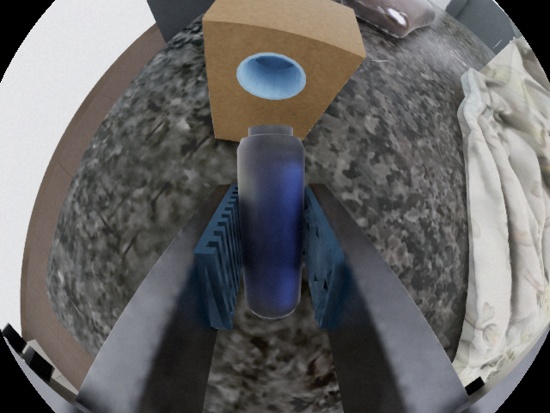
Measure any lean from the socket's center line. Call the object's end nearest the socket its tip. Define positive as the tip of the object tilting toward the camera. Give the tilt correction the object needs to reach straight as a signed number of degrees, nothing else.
-21
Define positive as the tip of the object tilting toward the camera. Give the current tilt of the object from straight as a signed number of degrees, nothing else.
21
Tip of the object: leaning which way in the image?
Left
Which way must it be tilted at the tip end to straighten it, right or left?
right
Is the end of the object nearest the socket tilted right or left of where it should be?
left
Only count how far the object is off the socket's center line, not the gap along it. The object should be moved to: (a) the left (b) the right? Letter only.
a
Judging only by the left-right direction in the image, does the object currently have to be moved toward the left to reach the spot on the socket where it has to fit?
Yes
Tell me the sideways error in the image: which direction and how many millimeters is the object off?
Right, 2.7 mm
